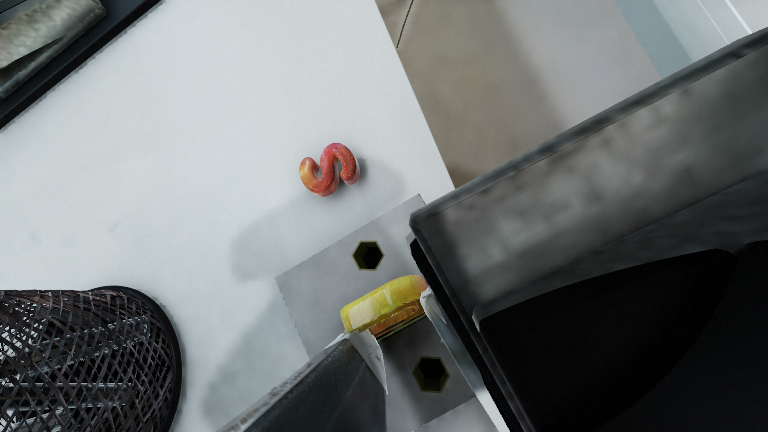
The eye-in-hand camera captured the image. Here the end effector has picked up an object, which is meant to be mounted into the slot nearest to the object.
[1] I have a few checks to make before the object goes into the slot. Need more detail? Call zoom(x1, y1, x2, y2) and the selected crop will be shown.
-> zoom(270, 210, 460, 400)
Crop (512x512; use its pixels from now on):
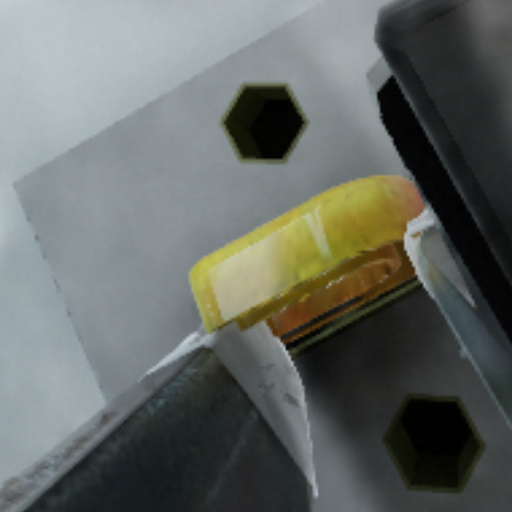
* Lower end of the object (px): [355, 272]
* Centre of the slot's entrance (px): [344, 274]
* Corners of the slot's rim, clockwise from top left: [225, 290], [422, 177], [468, 256], [264, 371]
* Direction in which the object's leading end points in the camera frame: [0.34, 0.38, 0.86]
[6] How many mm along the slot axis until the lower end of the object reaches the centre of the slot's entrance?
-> Unclear from nearly end-on: roughly 0 to 8 mm. A side view would settle it.
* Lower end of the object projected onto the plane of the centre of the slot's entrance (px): [357, 271]
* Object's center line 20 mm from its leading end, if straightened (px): [328, 288]
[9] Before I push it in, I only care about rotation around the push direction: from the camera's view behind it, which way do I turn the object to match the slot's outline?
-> Counterclockwise
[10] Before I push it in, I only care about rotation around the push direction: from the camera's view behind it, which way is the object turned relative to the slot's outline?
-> Clockwise
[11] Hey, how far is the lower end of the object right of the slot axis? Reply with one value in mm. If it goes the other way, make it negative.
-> 1.6
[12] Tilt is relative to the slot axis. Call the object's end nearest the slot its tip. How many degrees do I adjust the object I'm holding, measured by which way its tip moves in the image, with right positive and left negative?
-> -10°
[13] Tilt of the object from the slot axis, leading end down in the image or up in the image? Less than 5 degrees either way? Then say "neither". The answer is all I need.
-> Down
